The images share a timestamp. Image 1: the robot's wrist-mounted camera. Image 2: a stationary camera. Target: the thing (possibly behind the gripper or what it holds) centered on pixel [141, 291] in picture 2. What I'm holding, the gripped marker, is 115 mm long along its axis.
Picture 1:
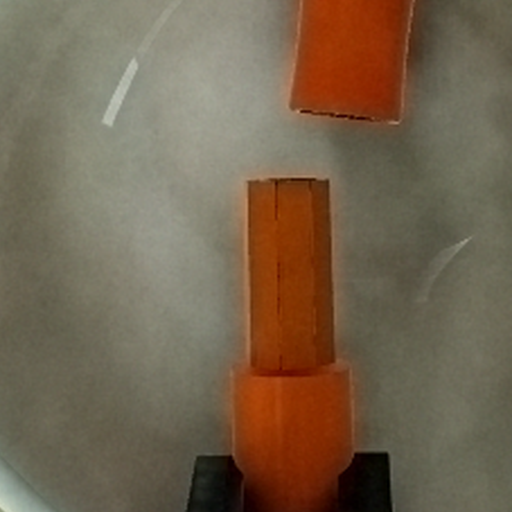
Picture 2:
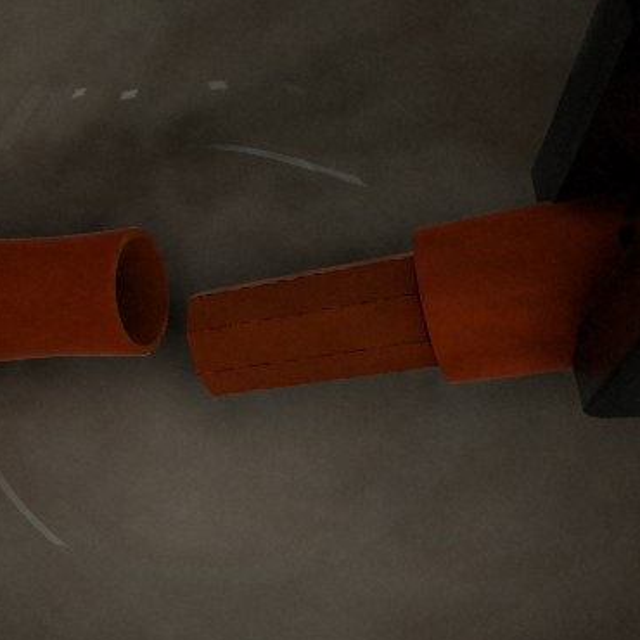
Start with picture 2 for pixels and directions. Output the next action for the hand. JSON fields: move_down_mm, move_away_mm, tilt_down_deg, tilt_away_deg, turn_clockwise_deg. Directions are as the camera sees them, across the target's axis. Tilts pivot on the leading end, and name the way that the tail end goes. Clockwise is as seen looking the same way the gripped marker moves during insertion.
{"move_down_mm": -7.1, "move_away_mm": 3.4, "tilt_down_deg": 7, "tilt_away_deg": -4, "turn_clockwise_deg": 0}
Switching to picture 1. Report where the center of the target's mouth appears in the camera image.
(344, 116)
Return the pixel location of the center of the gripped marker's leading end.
(285, 179)
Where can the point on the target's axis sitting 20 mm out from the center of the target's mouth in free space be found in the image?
(330, 249)
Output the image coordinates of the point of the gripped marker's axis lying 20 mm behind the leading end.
(289, 316)
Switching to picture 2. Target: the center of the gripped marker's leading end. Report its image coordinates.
(207, 342)
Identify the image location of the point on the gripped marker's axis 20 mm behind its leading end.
(370, 316)
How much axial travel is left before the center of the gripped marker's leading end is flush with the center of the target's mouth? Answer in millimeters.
11 mm
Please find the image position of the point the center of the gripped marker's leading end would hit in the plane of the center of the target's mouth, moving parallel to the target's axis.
(133, 344)
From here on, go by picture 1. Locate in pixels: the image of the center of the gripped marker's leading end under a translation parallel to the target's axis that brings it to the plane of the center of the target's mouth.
(293, 110)
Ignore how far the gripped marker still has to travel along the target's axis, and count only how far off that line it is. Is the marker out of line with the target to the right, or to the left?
left
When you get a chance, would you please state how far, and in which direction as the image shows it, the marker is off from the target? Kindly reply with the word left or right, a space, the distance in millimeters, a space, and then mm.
left 8 mm
